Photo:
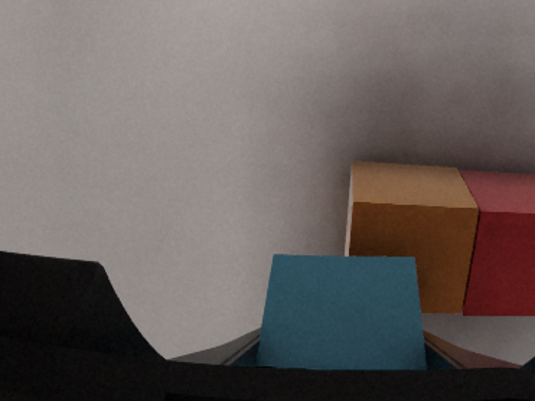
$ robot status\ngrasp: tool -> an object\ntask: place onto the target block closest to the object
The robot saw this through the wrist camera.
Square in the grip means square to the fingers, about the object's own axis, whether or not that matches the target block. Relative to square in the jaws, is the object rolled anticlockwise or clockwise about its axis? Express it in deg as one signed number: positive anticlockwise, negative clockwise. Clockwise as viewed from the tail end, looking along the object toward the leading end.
+1
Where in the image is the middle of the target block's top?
[410, 261]
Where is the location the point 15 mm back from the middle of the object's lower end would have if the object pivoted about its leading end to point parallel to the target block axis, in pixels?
[343, 332]
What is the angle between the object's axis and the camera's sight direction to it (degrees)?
47
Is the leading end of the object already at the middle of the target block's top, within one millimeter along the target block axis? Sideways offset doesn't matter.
No
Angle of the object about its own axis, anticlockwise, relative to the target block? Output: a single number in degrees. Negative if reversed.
+4
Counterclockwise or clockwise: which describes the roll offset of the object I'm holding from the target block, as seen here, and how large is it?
Counterclockwise, 4°.
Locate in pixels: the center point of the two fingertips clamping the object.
[338, 340]
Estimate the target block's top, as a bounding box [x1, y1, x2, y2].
[343, 200, 480, 314]
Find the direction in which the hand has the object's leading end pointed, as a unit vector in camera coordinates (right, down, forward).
[-0.02, -0.49, 0.87]
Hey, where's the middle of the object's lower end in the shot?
[343, 303]
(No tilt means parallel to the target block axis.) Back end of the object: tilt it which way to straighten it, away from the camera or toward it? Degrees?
Toward the camera, 14°
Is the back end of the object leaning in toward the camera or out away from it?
away
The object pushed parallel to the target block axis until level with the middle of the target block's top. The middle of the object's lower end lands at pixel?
[343, 278]
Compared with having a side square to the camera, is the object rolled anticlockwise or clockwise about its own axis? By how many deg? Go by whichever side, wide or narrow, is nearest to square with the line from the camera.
1 degree anticlockwise
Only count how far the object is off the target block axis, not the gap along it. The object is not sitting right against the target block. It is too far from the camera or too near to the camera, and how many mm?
Too far from the camera, by 4 mm.
